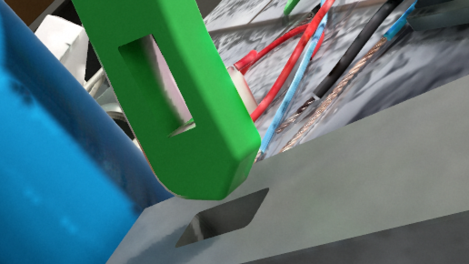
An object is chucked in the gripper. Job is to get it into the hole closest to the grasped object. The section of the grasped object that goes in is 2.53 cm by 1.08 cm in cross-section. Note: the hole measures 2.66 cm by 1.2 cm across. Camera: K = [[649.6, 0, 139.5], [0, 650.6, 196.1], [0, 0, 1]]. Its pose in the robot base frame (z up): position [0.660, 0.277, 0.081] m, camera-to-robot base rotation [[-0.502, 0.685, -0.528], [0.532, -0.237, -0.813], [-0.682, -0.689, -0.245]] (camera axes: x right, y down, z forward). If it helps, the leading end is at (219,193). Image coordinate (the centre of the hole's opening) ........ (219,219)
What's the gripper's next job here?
Swing the object's upper end 18° left, pivoting on its leading end. Shift the object 4 mm left. Then push it straight in.

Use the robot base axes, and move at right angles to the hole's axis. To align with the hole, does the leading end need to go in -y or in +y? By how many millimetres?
-y, 3 mm

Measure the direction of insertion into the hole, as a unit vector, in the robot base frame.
[0.00, 0.00, -1.00]

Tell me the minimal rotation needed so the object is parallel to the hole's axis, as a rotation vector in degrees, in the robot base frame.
[10, 15, 0]

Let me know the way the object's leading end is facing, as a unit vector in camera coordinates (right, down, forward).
[0.42, 0.87, 0.24]

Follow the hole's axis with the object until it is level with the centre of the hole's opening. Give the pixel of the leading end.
(233,207)
